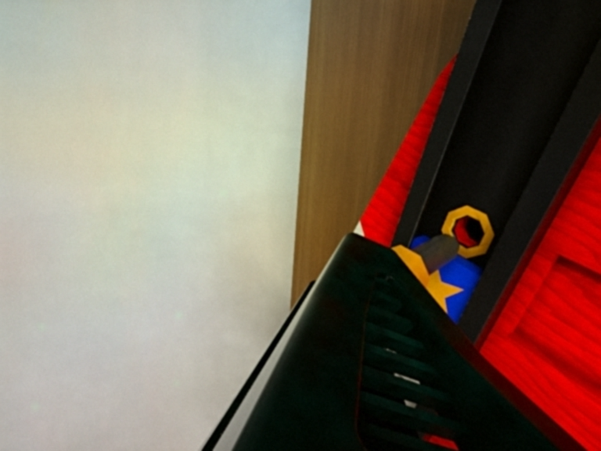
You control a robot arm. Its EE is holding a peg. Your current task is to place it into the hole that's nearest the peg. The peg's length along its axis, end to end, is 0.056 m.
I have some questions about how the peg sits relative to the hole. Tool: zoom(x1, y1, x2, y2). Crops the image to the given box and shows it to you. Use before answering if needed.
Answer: zoom(380, 160, 530, 310)
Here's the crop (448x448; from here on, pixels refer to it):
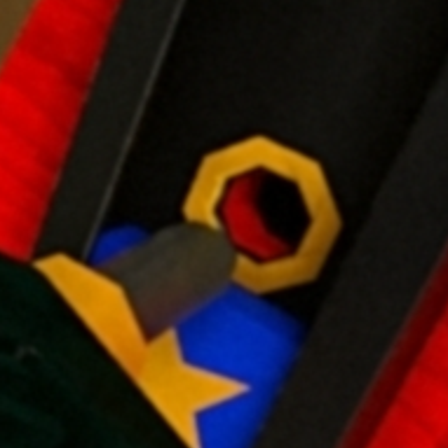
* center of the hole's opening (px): (258, 215)
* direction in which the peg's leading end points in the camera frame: [0.73, -0.24, 0.64]

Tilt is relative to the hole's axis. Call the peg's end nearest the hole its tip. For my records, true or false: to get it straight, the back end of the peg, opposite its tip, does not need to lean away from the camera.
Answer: False

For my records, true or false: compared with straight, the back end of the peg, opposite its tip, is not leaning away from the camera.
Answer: True
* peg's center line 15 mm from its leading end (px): (143, 291)
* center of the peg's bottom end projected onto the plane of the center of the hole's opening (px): (247, 240)
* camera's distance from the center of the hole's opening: 14.2 cm
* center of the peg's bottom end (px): (206, 252)

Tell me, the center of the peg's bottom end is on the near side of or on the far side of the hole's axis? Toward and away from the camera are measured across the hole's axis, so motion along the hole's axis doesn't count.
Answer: far side

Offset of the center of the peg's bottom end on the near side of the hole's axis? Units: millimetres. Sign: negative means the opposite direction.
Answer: -2.3
